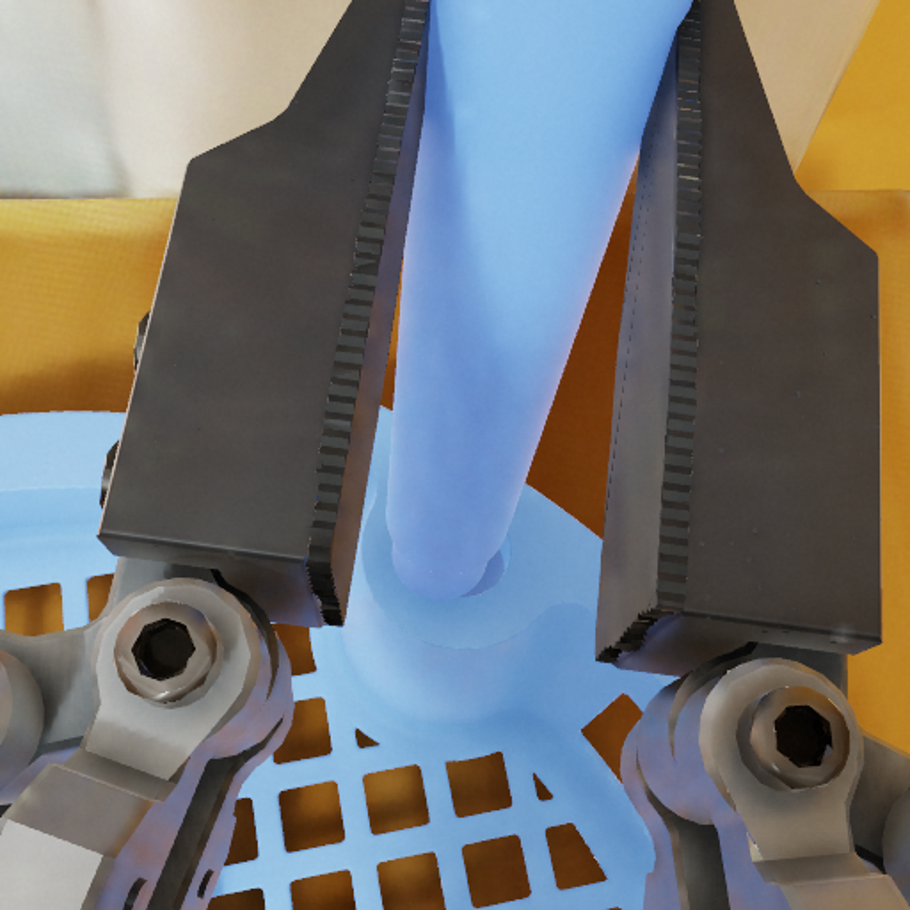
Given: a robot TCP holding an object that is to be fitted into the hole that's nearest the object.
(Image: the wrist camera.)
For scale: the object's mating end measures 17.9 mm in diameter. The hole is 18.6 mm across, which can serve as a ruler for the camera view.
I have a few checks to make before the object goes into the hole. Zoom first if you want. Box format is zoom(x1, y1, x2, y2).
zoom(220, 330, 560, 670)
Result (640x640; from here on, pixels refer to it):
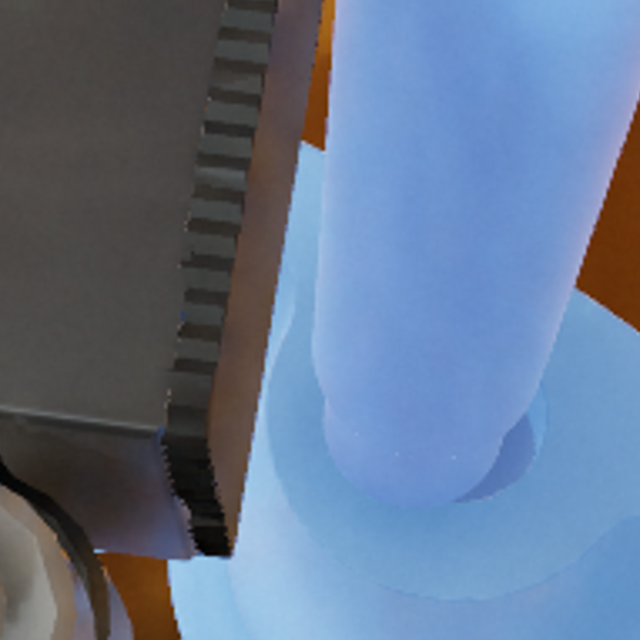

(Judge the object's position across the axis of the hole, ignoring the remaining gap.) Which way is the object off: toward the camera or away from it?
Toward the camera, 3.5 mm.

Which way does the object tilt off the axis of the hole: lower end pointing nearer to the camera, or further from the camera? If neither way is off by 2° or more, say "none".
Nearer

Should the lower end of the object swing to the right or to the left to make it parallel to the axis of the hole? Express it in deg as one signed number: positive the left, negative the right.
-1

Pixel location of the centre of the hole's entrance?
(456, 412)

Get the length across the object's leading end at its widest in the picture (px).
180 px

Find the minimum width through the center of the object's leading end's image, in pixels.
167 px

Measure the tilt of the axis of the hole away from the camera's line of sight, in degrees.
18°

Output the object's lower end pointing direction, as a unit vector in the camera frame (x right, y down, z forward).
[-0.08, 0.43, 0.90]

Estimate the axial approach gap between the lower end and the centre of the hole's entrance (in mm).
3.6 mm

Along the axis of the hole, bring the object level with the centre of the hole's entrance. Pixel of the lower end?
(411, 436)

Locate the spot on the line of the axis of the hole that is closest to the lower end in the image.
(458, 401)
